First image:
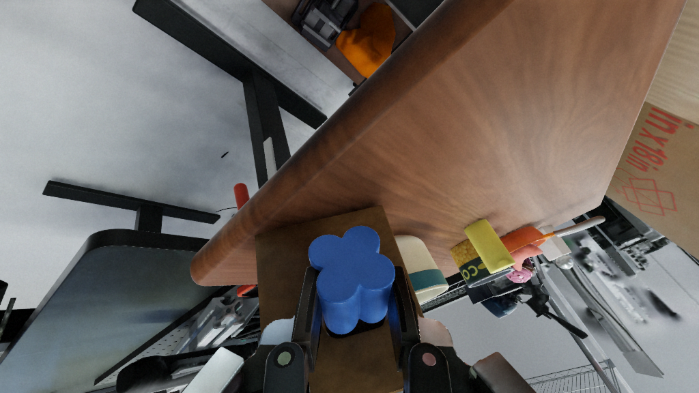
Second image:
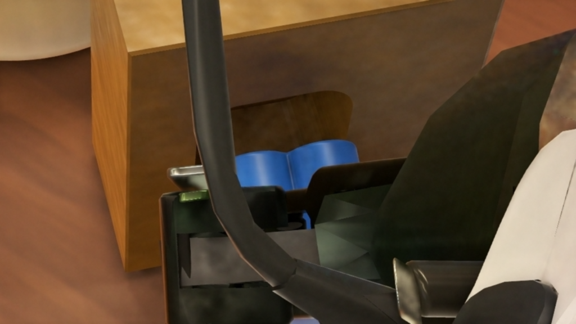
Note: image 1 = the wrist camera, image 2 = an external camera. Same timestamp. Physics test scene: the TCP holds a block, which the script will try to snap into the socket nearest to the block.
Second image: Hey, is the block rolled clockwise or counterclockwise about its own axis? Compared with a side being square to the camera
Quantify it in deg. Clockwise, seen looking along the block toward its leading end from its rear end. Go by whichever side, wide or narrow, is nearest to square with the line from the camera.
6.5° clockwise

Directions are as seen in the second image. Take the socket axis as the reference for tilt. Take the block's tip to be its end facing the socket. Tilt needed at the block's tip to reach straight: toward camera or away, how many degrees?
Away, 11.4°

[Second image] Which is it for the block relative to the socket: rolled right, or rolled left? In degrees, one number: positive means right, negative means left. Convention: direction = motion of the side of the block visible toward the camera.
-4.4

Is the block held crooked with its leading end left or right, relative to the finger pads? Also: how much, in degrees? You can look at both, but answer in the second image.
0.5° left

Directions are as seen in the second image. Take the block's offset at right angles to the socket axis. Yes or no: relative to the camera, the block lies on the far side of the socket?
No

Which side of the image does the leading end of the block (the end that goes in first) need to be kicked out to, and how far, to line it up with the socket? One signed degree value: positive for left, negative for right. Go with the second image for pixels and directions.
5.8°

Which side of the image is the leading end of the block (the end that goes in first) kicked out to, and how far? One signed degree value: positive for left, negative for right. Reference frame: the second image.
-5.8°
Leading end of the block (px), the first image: [351, 296]
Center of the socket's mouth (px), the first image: [351, 296]
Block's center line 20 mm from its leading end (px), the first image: [350, 279]
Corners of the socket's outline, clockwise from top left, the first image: [312, 272], [373, 256], [394, 323], [324, 343]
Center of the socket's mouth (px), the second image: [272, 142]
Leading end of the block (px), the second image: [283, 168]
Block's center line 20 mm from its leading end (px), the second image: [298, 243]
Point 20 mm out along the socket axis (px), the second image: [293, 208]
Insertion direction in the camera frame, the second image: [-0.26, -0.83, 0.49]
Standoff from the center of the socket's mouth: 9.2 mm
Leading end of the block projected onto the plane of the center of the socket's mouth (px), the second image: [274, 137]
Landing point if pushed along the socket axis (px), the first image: [351, 299]
